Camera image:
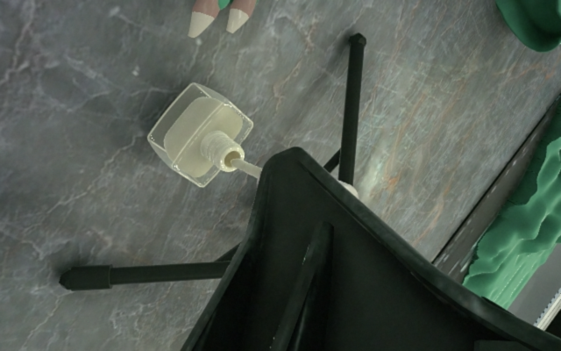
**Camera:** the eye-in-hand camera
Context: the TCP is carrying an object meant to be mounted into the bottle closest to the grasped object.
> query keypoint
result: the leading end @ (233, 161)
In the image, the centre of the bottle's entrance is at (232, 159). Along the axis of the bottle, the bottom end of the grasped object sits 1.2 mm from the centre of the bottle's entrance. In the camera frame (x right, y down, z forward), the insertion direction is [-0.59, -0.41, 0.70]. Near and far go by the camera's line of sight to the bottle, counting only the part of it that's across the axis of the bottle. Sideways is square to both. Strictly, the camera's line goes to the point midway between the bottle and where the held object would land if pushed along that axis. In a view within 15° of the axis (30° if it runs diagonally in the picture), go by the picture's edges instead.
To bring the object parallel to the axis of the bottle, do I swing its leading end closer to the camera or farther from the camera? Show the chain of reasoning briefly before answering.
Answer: Leading end at (233, 161)
10 mm back along its center line: (247, 167)
If it were straight, that would be at (247, 171)
The difference has a component of 2.0 px closer to the camera
At about 2.06 px/mm, that's 2.0 / 2.06 = 1.0 mm
Its tail end leans asin(1.0 / 10) = 6° that way, so its leading end points farther from the camera
=> closer

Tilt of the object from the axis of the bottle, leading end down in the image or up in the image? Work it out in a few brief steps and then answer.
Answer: Leading end at (233, 161)
10 mm back along its center line: (247, 167)
If it were straight, that would be at (247, 171)
The difference has a component of 3.2 px up in the image
At about 2.77 px/mm, that's 3.2 / 2.77 = 1.2 mm
Its tail end leans asin(1.2 / 10) = 7° that way, so its leading end points down in the image
=> down

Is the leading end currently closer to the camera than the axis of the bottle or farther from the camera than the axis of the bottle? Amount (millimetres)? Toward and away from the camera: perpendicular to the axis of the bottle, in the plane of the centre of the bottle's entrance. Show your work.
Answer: Leading end at (233, 161), bottle at (232, 159)
Gap along the axis ≈ 1.2 mm
Pushed straight in, it lands at (231, 159)
Its miss has a component of 0.4 px closer to the camera
Scale that way ≈ 2.04 px/mm
Offset = 0.4 / 2.04 = 0.2 mm
=> closer, 0.2 mm

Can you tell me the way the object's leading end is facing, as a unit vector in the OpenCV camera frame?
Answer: [-0.60, -0.27, 0.75]

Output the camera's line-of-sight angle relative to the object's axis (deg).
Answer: 35 degrees

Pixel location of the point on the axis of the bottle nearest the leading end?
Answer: (234, 160)
